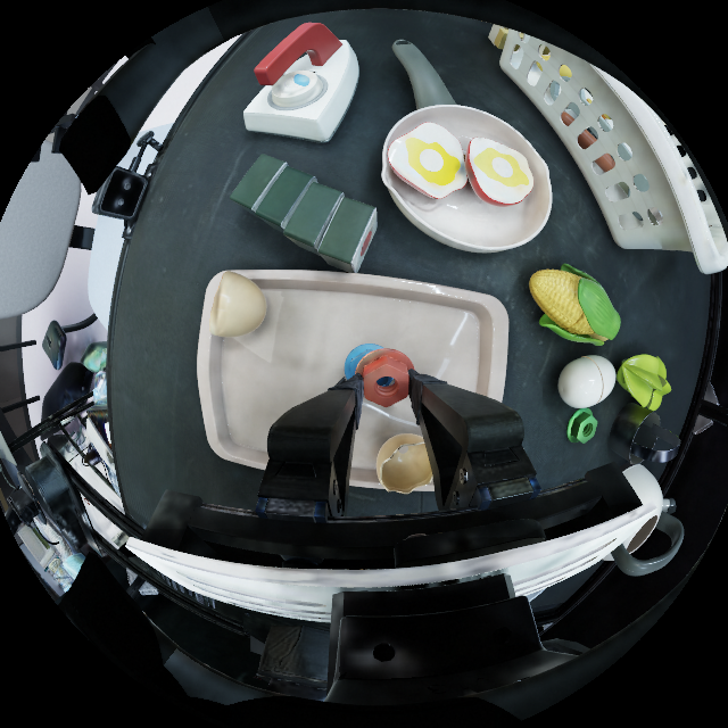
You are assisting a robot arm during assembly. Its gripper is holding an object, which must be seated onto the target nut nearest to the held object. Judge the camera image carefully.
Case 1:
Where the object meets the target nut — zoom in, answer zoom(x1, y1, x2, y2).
zoom(330, 310, 450, 430)
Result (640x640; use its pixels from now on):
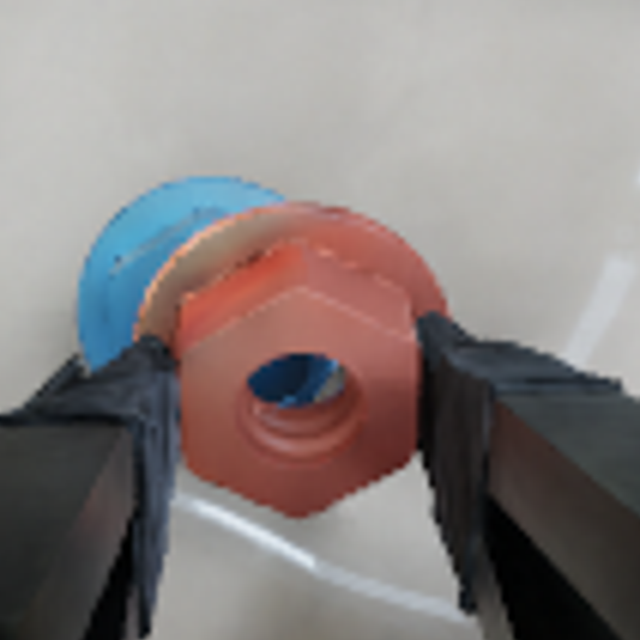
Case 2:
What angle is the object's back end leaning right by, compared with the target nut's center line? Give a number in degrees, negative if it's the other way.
+2
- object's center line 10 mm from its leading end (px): [298, 395]
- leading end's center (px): [293, 347]
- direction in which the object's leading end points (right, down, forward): [0.02, -0.44, 0.90]
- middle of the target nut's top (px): [208, 332]
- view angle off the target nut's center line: 12 degrees
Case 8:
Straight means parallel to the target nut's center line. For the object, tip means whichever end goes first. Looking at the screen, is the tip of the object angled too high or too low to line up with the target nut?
Too high
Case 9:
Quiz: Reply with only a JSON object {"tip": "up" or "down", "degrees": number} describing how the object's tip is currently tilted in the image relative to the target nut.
{"tip": "up", "degrees": 16}
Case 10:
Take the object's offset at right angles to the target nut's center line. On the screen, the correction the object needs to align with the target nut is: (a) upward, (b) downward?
(b) downward
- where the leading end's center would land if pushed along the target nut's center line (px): [289, 320]
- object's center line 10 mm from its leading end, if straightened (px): [296, 369]
